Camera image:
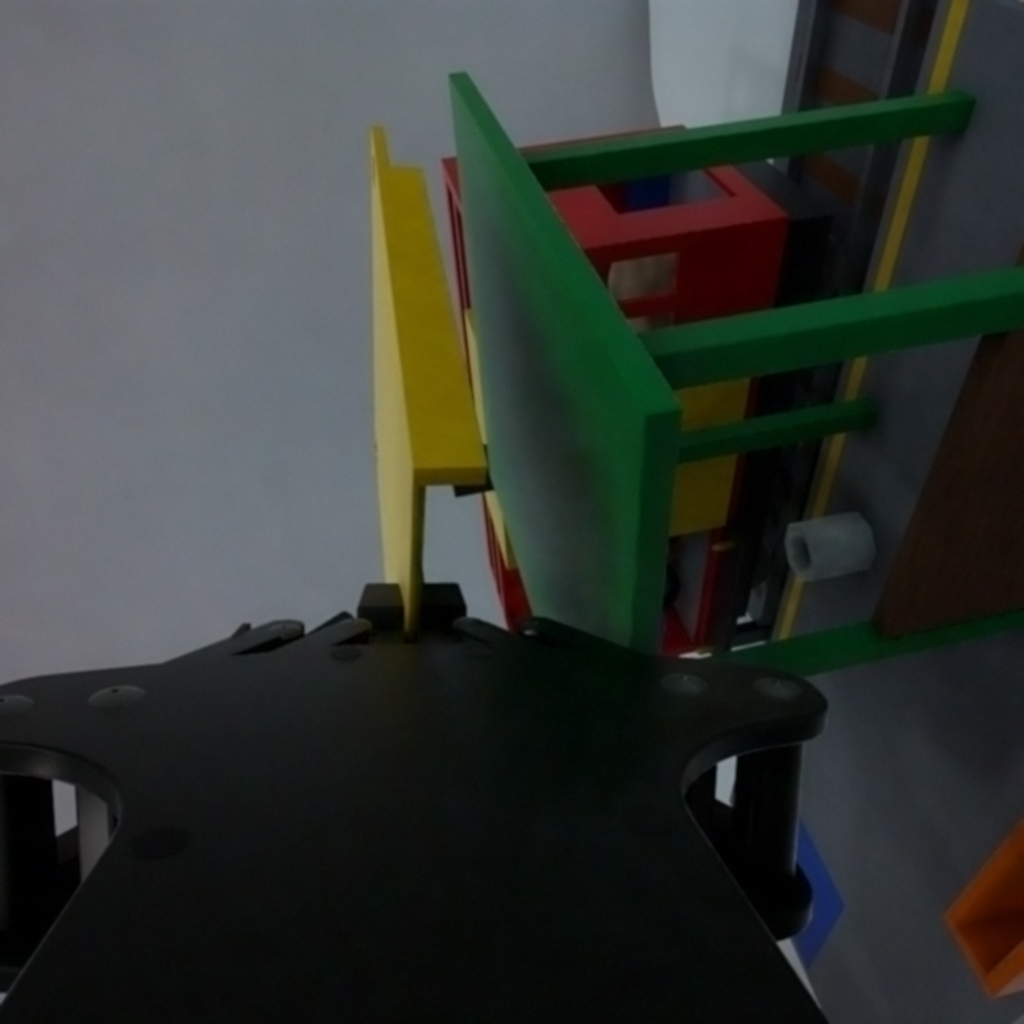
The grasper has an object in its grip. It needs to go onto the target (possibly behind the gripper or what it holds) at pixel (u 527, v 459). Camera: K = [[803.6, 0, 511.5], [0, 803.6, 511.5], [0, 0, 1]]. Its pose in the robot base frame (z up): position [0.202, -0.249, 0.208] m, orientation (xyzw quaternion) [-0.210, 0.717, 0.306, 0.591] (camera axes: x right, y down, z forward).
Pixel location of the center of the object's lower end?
(435, 482)

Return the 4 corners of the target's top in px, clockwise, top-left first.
(447, 71), (646, 413), (614, 880), (489, 474)

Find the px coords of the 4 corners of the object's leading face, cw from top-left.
(422, 166), (488, 466), (449, 805), (412, 489)

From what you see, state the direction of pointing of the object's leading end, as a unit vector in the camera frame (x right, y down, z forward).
[0.98, -0.04, 0.19]

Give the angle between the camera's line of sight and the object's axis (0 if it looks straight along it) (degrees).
84°

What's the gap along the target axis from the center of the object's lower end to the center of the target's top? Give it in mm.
24 mm

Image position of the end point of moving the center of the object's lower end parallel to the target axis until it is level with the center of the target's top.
(542, 462)

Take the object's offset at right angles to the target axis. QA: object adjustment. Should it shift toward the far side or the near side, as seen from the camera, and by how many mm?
Far side, 22 mm

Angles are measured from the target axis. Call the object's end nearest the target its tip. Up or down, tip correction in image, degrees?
Up 9°

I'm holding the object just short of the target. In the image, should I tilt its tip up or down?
Up

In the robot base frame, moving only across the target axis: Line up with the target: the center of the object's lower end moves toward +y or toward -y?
+y

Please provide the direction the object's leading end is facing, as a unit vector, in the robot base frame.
[-0.05, 0.16, -0.99]

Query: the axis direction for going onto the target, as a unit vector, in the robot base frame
[0.00, 0.00, -1.00]

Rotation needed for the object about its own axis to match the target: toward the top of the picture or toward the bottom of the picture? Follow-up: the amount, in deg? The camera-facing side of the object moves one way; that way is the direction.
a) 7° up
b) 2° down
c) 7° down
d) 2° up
d

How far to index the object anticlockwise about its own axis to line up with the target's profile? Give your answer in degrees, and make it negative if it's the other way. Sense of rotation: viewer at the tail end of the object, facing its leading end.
+2

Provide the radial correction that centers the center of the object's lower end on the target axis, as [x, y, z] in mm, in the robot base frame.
[17.4, 13.2, 0.0]

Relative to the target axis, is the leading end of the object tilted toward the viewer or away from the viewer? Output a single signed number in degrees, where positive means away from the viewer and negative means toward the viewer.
+4

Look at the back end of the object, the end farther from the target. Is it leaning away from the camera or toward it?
Toward it

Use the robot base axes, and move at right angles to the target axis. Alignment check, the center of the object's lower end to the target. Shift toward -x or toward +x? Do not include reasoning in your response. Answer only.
+x
